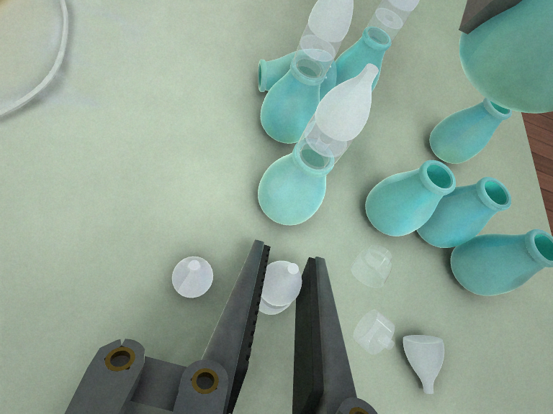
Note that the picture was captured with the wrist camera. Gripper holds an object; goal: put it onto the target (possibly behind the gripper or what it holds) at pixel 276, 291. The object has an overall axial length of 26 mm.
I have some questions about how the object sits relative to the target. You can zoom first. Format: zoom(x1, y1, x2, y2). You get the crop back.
zoom(240, 250, 340, 350)
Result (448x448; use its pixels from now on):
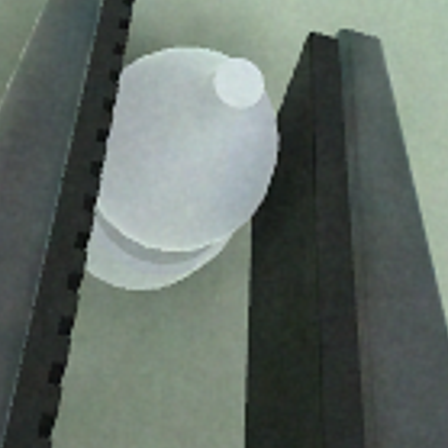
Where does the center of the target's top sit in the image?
[162, 184]
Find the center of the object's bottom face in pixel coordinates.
[171, 156]
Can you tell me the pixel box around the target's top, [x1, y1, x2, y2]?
[78, 99, 244, 275]
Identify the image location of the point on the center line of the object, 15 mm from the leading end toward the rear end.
[208, 116]
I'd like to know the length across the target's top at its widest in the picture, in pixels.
177
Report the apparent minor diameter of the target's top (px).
163
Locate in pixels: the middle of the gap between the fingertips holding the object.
[195, 93]
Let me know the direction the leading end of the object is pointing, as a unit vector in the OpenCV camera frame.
[-0.23, 0.47, 0.85]
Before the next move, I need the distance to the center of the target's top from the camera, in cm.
15.7 cm
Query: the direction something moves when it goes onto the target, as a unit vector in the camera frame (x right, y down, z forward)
[-0.27, 0.42, 0.87]
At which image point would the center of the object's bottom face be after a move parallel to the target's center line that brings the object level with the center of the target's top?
[146, 174]
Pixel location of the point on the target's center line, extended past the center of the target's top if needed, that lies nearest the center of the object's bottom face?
[189, 166]
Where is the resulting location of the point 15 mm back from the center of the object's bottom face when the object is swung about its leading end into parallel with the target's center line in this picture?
[214, 124]
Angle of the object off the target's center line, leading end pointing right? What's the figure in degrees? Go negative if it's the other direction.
2.4
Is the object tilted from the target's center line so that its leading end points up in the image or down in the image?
down
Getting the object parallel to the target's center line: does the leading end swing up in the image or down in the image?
up
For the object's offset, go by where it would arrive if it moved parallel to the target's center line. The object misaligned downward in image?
No
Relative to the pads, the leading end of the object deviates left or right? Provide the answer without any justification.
left
